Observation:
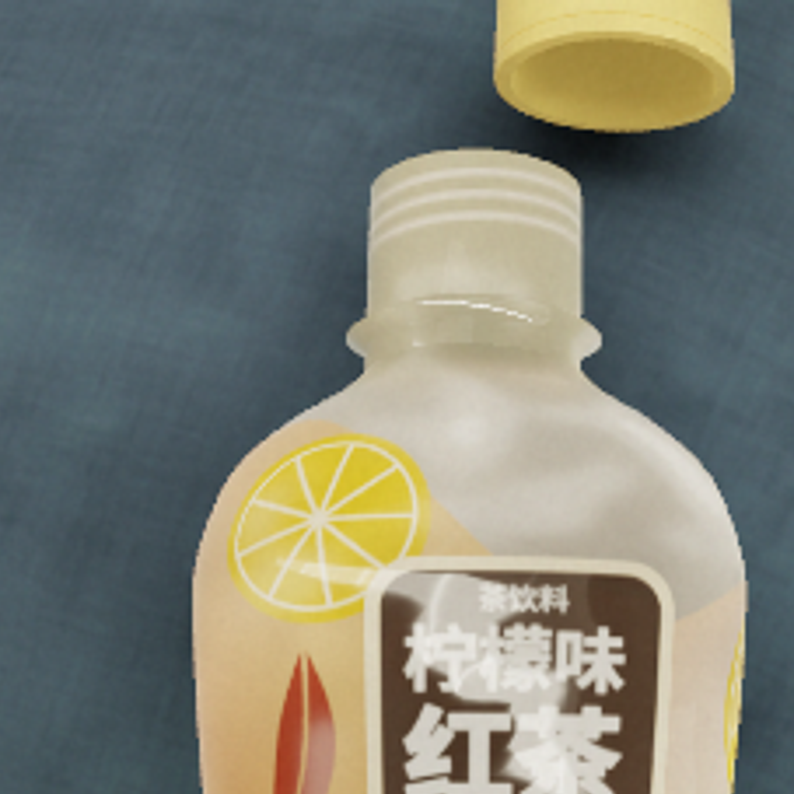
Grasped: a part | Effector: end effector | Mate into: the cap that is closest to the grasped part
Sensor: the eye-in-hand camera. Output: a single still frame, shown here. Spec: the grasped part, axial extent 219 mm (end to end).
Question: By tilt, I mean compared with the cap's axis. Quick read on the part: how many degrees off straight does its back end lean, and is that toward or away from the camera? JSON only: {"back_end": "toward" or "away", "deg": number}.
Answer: {"back_end": "toward", "deg": 4}
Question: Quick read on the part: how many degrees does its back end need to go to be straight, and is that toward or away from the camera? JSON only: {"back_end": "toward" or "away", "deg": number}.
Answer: {"back_end": "away", "deg": 4}
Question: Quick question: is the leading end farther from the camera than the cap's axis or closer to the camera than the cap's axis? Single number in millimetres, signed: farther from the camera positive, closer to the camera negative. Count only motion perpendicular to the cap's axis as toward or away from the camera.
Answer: -3.4
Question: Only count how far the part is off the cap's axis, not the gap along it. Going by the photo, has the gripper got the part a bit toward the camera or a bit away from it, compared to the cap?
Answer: A bit toward the camera, 3.4 mm.
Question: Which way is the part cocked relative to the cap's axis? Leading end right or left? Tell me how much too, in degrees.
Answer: 0°
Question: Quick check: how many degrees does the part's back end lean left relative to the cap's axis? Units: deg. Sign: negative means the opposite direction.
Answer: 0
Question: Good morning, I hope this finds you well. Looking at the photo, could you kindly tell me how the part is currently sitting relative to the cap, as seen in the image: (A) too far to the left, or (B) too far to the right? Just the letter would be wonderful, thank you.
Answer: A
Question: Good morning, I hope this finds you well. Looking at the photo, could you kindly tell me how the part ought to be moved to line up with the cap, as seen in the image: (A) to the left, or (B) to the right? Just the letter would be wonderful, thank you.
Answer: B
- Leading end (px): (476, 194)
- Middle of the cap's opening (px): (614, 85)
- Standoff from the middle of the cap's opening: 19.3 mm
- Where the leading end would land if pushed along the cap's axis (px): (478, 72)
